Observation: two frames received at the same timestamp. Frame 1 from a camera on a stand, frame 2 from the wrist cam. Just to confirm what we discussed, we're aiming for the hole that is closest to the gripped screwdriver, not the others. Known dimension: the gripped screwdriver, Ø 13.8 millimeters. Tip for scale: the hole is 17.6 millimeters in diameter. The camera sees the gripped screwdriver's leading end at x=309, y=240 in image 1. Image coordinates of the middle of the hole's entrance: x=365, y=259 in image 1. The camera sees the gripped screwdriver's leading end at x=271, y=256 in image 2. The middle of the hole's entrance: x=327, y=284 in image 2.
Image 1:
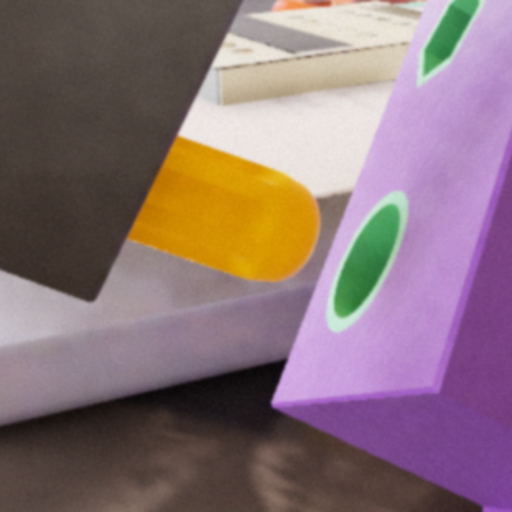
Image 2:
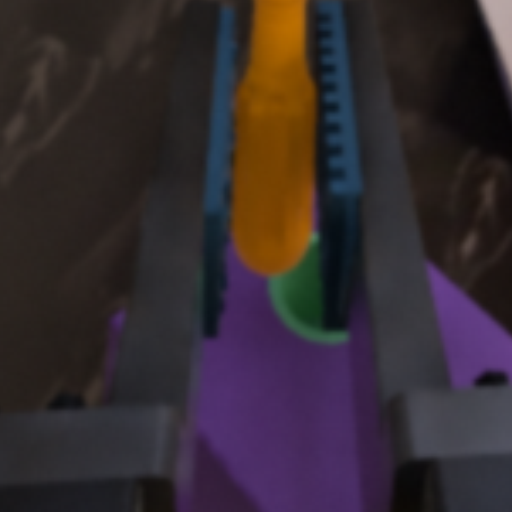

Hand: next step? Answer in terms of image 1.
Swing the gripped screwdriver's back end 8 deg toward the top of the picture, pivoting on its leading end. Shift the gripped screwdriver 12.0 mm away from the viewer. Then guide it straight in.

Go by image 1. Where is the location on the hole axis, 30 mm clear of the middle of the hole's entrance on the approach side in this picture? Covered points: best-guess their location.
x=174, y=161

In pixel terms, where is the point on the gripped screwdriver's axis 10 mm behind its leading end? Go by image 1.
x=234, y=215

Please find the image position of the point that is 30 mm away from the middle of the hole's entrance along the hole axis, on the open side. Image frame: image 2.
x=350, y=161

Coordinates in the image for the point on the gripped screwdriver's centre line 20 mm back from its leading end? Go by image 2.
x=274, y=159

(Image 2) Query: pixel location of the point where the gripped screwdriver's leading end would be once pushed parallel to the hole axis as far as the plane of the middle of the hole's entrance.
x=264, y=302

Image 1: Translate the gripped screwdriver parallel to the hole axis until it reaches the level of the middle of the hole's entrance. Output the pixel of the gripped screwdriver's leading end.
x=388, y=281
